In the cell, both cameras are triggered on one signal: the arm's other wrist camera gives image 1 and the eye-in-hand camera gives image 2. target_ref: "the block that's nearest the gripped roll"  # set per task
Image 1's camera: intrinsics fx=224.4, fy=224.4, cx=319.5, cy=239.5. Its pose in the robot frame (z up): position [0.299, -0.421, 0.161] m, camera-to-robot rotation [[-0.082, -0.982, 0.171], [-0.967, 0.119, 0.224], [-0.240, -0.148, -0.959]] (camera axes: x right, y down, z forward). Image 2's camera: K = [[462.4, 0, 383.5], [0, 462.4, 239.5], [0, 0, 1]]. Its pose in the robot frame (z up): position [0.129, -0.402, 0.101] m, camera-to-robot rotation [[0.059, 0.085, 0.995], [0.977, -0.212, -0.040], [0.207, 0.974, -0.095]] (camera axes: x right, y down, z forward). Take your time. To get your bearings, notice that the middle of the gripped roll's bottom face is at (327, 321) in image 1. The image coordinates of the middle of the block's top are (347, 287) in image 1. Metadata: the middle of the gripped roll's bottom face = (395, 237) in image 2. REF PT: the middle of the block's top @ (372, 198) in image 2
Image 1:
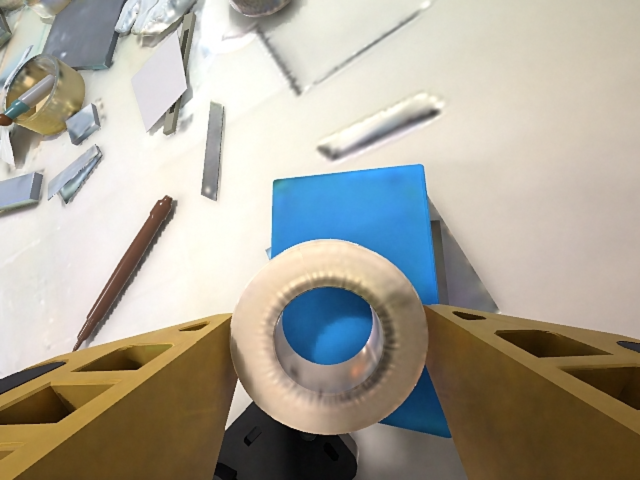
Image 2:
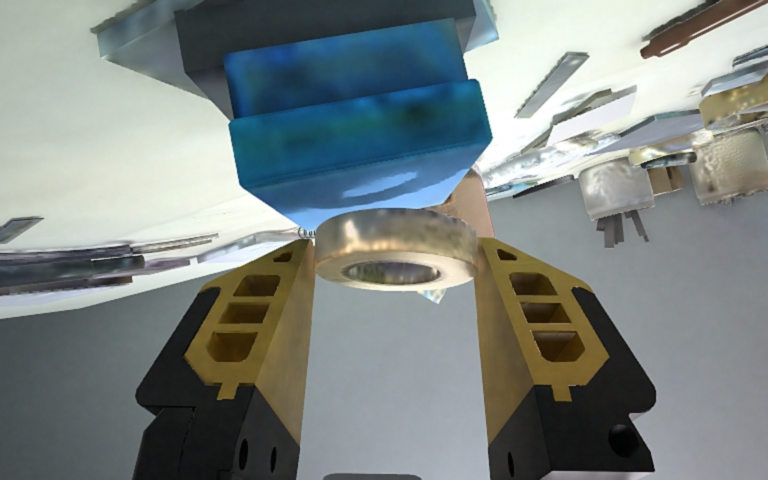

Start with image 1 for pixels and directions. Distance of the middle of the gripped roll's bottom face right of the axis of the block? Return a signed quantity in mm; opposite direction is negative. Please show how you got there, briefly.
Leading end at (327, 321), block at (347, 287)
Gap along the axis ≈ 16.4 mm
Pushed straight on, it lands at (336, 313)
Its miss has a component of 11.5 px left
Scale that way ≈ 2.5 px/mm
Offset = 11.5 / 2.5 = 4.6 mm
So: -4.6
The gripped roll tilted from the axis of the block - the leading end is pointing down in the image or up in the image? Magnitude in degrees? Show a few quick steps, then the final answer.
Leading end at (327, 321)
10 mm back along its center line: (328, 336)
If it were straight, that would be at (320, 328)
The difference has a component of 7.9 px down in the image
At about 3.72 px/mm, that's 7.9 / 3.72 = 2.1 mm
Its rear end leans asin(2.1 / 10) = 12° that way, so its leading end points up in the image
So: Up, 12°
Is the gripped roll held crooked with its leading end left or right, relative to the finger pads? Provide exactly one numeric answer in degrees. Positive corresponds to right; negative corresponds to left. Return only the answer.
-1
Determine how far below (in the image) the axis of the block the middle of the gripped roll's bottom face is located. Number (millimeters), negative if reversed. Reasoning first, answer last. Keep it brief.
Leading end at (327, 321), block at (347, 287)
Gap along the axis ≈ 16.4 mm
Pushed straight on, it lands at (336, 313)
Its miss has a component of 26.1 px down in the image
Scale that way ≈ 2.59 px/mm
Offset = 26.1 / 2.59 = 10.1 mm
So: 10.1
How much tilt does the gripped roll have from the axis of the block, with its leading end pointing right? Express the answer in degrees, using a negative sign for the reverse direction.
-14
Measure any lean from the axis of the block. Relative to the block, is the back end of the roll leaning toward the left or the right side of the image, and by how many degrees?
Toward the right side, 14 degrees
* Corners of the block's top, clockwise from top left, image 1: (271, 178), (429, 159), (454, 439), (265, 411)
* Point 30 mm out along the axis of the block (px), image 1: (333, 293)
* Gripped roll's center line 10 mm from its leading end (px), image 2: (395, 265)
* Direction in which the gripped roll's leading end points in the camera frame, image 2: [0.03, -0.95, 0.31]
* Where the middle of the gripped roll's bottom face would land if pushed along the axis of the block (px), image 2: (385, 190)
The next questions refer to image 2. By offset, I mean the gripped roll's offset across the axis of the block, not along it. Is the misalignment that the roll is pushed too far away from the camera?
No
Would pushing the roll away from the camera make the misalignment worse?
No
